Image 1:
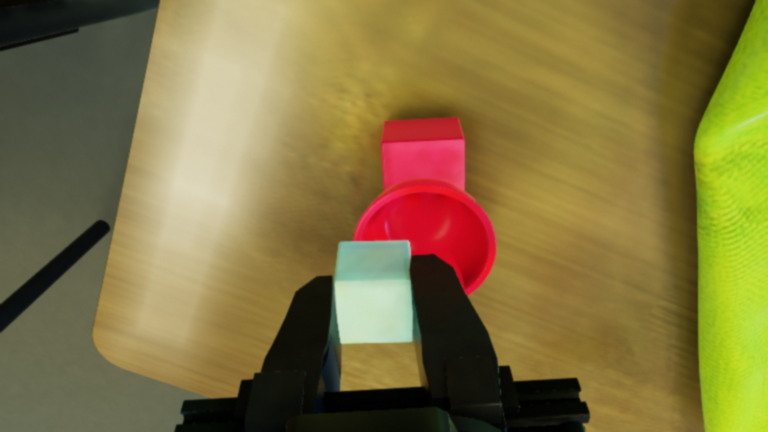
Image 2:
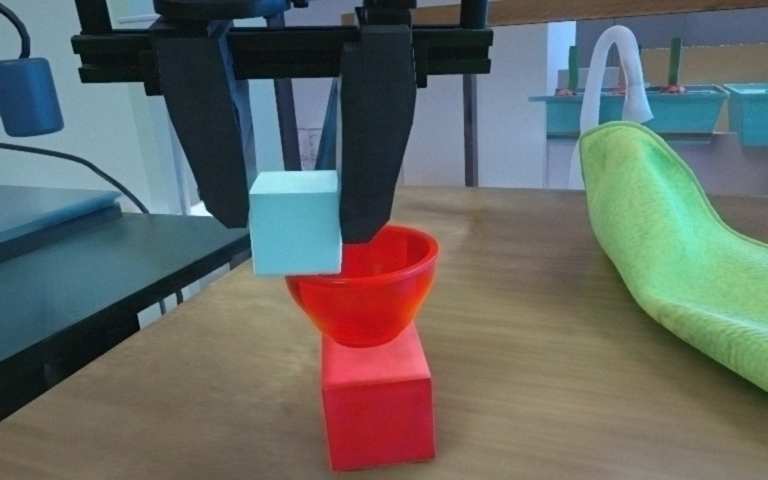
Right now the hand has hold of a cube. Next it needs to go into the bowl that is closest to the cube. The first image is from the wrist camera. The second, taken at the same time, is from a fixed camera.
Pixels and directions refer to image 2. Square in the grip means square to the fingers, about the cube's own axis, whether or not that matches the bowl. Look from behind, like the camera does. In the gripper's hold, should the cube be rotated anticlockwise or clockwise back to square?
It should be rotated anticlockwise by 3 degrees.
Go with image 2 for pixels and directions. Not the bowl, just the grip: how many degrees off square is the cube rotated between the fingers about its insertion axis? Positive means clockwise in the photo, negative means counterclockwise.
3°
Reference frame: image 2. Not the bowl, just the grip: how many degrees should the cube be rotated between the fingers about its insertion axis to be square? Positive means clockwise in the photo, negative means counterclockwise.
-3°
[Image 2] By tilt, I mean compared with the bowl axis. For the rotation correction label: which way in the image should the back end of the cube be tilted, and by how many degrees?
Left, 3°
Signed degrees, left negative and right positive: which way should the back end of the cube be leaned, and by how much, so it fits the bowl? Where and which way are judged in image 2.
-3°
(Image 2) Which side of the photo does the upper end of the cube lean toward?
The right.
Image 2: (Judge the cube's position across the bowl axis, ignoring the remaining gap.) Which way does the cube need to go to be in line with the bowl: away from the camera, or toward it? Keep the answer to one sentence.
It needs to go away from the camera.
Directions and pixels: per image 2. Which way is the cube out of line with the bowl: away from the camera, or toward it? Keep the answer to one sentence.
It is out of line toward the camera.
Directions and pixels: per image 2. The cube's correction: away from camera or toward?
Away from the camera.
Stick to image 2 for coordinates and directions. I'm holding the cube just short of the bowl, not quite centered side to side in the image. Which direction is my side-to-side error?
Leftward.
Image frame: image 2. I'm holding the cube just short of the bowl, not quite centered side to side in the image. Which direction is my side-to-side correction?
Rightward.
